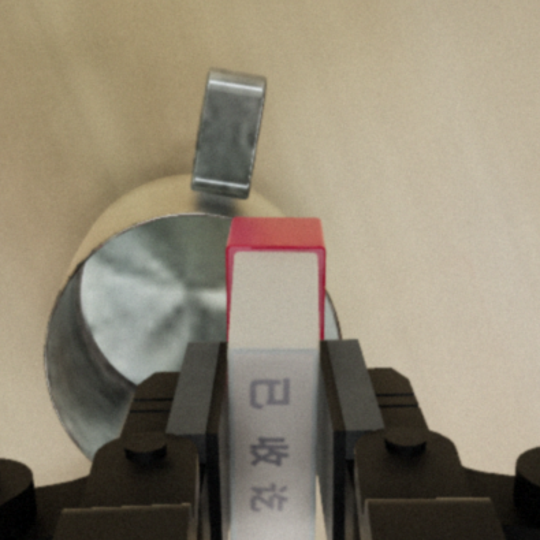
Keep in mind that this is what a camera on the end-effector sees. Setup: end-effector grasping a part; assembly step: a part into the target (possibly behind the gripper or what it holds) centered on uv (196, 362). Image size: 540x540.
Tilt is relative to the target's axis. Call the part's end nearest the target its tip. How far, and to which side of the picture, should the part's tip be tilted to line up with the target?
5° to the left
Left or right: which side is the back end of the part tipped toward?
Left
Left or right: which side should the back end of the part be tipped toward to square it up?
Right
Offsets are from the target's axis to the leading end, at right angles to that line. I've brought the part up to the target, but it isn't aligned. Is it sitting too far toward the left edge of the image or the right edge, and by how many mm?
The right edge, 17 mm
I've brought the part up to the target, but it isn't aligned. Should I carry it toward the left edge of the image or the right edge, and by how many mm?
The left edge, 17 mm
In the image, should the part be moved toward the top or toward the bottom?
Bottom
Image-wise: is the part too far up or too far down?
Too far up
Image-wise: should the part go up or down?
Down
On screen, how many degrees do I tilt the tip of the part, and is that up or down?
8°, down
